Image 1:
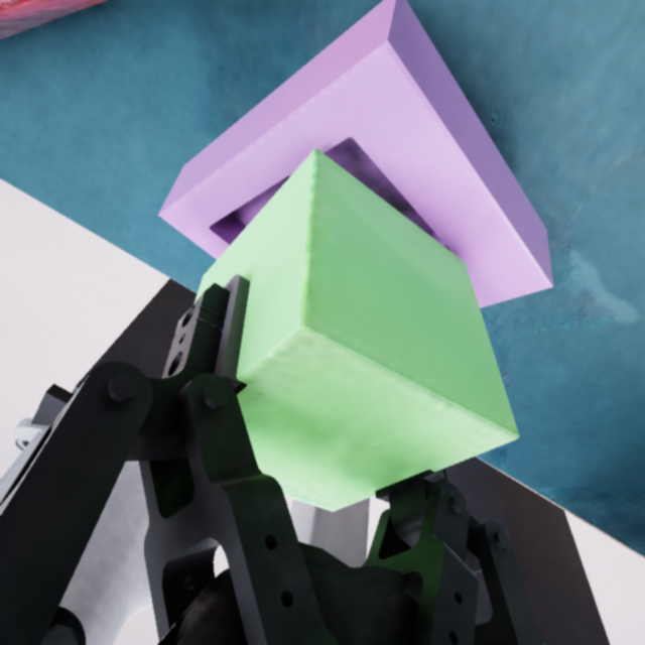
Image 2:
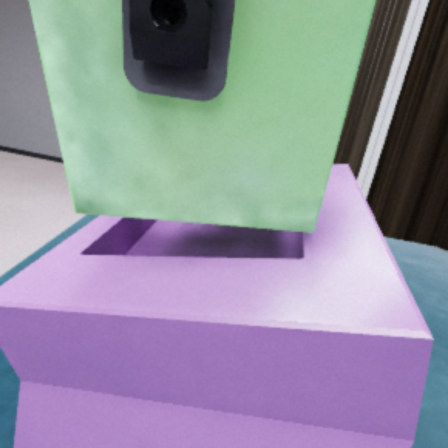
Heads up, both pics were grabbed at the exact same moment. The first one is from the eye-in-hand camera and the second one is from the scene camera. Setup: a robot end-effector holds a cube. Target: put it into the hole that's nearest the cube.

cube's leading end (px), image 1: (330, 269)
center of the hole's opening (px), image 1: (336, 249)
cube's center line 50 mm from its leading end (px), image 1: (324, 381)
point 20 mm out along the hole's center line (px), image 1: (327, 290)
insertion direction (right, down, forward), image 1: [0.18, -0.82, 0.55]
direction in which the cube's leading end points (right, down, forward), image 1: [0.04, -0.74, 0.67]
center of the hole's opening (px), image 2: (211, 207)
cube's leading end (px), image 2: (206, 183)
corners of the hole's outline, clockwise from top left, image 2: (75, 255), (165, 181), (303, 174), (303, 259)
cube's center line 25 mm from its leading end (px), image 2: (209, 116)
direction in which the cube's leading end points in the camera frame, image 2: [-0.07, 0.91, 0.41]
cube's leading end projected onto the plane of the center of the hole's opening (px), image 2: (210, 206)
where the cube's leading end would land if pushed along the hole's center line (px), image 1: (334, 248)
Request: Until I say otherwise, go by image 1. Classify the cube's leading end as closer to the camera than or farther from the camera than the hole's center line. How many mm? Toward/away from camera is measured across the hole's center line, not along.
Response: 0 mm
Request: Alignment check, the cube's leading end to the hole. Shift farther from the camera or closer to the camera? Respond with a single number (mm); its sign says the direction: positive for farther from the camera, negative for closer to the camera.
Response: 0
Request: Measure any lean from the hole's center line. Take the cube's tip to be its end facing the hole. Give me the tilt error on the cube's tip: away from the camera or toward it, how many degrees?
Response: Away from the camera, 9°
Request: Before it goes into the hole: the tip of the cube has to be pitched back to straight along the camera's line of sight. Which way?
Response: Toward the lens
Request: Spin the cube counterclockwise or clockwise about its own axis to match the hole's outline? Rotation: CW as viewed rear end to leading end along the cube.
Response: clockwise
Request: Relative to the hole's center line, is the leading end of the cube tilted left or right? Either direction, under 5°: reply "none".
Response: left
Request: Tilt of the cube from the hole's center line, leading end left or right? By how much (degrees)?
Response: left, 6°
